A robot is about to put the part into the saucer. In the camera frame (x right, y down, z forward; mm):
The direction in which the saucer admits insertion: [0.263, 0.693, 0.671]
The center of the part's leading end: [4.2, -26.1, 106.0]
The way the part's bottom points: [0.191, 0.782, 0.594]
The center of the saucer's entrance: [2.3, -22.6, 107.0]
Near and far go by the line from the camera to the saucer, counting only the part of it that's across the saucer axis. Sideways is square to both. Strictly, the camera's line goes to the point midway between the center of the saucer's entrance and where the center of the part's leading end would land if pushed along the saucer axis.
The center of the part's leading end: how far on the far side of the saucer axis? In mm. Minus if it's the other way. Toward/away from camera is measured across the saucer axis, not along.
1
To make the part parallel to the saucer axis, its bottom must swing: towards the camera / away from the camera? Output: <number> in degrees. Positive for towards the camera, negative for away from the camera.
-6
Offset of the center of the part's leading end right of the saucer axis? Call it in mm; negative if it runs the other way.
3
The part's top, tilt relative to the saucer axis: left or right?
right
